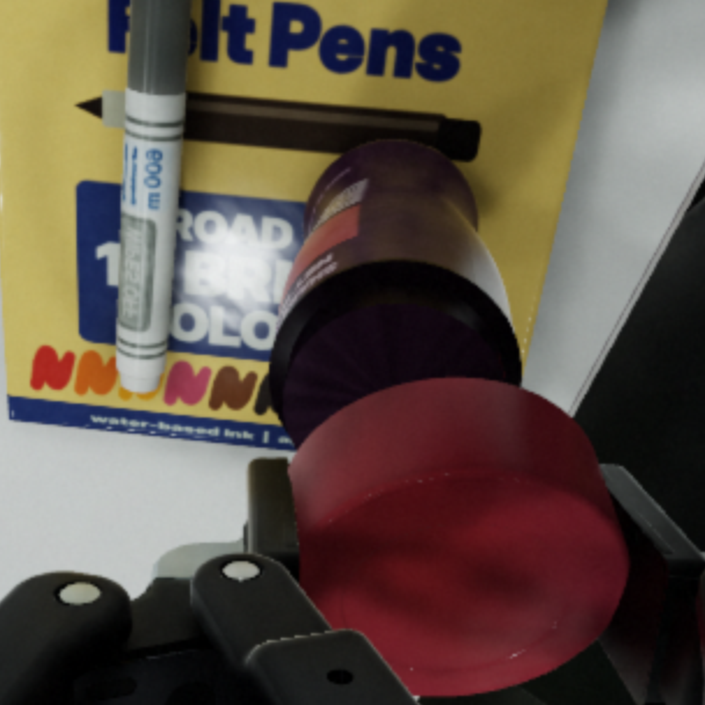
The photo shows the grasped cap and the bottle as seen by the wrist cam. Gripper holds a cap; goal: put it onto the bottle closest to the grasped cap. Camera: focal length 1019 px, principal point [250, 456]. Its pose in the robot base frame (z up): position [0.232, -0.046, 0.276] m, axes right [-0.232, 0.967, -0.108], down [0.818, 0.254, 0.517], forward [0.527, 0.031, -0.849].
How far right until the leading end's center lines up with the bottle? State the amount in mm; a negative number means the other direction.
-6.5
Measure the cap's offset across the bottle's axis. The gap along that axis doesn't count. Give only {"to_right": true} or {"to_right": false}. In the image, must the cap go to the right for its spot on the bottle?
{"to_right": false}
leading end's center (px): [437, 501]
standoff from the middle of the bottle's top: 34.9 mm
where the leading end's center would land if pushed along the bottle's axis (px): [428, 397]
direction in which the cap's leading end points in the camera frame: [0.02, -0.66, 0.75]
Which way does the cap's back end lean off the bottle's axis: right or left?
right
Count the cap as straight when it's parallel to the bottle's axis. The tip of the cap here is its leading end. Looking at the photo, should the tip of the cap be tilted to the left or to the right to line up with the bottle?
To the right.
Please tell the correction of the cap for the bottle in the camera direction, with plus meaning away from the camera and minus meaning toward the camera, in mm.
+1.6 mm
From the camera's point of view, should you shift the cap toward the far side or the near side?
The far side
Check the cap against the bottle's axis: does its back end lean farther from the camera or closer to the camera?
farther
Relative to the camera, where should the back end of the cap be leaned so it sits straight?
Toward the camera
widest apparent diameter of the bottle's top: 224 px
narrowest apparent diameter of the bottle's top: 195 px
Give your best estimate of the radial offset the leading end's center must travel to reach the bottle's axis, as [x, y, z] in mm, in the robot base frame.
[3.8, -5.4, 0.0]
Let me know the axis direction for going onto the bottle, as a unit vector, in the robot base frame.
[0.00, 0.00, -1.00]
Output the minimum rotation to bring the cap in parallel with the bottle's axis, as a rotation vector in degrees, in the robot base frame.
[7, -9, 0]
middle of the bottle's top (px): [393, 407]
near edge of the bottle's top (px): [387, 302]
